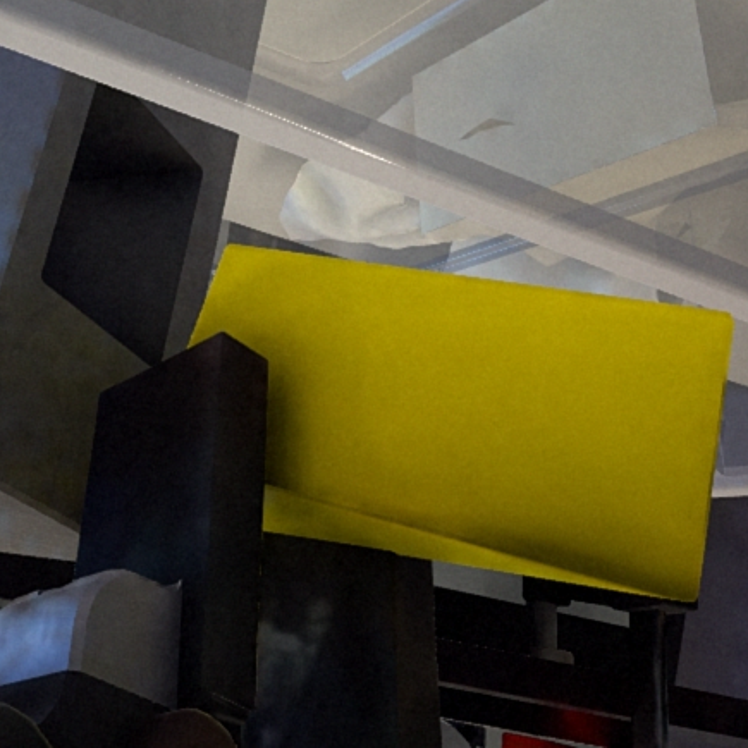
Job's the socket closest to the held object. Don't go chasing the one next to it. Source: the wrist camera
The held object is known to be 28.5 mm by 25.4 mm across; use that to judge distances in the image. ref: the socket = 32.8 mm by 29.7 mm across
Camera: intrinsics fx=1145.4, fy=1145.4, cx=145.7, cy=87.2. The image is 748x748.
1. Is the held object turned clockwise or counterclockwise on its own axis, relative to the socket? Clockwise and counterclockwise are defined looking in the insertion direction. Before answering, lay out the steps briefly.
Across its leading end, its midline runs from (188, 492) to (261, 287)
Matched to the socket, that would run from (190, 494) to (259, 285)
So it's rolled about 3° clockwise
Answer: Clockwise
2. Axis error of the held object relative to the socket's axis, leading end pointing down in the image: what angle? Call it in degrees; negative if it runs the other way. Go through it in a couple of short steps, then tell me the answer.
Leading end at (226, 385)
50 mm back along its center line: (640, 475)
If it were straight, that would be at (640, 396)
The difference has a component of 78.9 px down in the image
At about 9.91 px/mm, that's 78.9 / 9.91 = 8.0 mm
Its tail end leans asin(8.0 / 50) = 9° that way, so its leading end points up in the image
Answer: -9
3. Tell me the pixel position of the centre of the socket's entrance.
(131, 218)
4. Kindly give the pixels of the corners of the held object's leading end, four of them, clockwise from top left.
(225, 240), (293, 330), (227, 526), (143, 453)
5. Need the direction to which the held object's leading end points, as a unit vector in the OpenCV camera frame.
[-0.83, -0.04, 0.56]
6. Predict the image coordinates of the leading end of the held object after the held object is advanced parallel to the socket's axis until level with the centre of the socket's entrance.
(140, 383)
